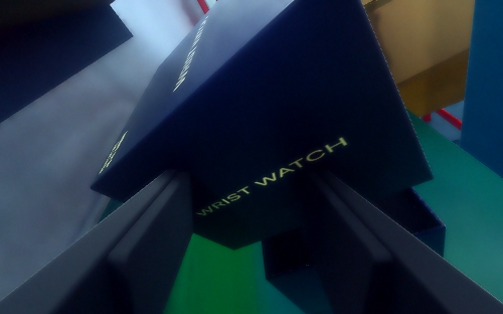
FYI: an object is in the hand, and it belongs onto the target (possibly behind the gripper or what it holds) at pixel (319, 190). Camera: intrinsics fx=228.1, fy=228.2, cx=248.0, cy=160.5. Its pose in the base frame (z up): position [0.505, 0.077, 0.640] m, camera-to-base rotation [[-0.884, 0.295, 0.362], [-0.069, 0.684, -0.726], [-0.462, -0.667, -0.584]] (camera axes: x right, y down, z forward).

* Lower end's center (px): x=296, y=148
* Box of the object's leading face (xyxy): [233, 59, 435, 251]
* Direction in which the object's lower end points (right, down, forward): [0.65, 0.51, 0.56]
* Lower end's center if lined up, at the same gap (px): x=302, y=152
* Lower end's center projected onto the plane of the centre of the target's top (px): x=314, y=185
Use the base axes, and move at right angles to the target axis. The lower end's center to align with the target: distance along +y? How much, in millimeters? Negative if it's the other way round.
+5.0
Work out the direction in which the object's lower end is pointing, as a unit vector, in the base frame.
[-0.22, -0.10, -0.97]
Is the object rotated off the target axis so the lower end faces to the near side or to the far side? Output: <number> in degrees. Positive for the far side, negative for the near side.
+3.4
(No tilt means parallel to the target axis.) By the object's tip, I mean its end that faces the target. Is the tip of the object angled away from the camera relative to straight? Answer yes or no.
yes
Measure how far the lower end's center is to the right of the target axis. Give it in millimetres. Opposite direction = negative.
-1.9
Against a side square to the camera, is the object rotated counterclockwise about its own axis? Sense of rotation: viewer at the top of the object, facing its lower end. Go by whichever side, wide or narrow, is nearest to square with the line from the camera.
No
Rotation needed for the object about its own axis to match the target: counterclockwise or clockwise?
Counterclockwise
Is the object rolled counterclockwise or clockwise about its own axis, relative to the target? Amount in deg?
7.1 degrees clockwise
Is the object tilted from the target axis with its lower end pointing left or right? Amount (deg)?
13.7 degrees right
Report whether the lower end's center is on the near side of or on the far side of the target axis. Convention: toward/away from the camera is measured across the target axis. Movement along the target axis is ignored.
Far side
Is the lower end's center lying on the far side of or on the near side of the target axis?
Far side
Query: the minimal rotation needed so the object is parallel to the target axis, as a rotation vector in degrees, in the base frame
[6, -13, 0]
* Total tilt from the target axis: 14.1 degrees
